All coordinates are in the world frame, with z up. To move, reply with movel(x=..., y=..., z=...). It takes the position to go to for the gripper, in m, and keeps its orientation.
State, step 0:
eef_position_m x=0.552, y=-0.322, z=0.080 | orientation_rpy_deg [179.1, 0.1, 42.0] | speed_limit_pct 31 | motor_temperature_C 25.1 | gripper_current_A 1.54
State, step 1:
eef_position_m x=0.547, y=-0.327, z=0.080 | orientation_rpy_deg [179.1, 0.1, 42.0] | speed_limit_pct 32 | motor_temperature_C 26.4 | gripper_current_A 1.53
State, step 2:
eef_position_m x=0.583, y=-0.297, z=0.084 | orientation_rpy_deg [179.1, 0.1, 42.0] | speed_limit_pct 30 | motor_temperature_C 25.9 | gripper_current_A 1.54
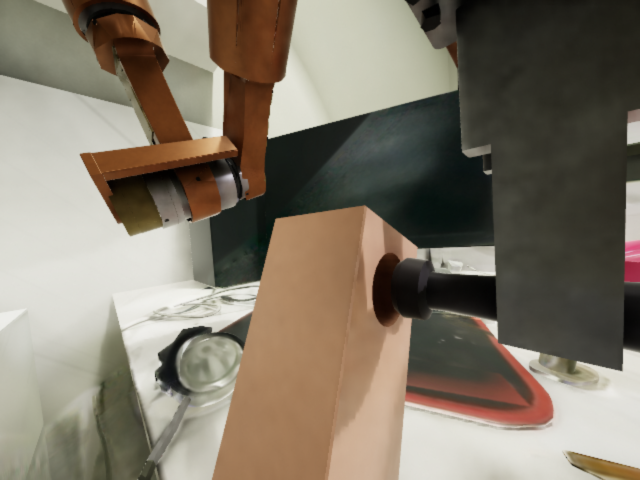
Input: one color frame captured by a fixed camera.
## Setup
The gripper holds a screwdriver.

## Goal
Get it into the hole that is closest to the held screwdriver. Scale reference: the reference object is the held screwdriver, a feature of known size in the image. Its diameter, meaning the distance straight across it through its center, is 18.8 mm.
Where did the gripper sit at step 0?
x=0.552, y=-0.322, z=0.080

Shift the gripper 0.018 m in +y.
movel(x=0.583, y=-0.279, z=0.084)

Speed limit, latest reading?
30%
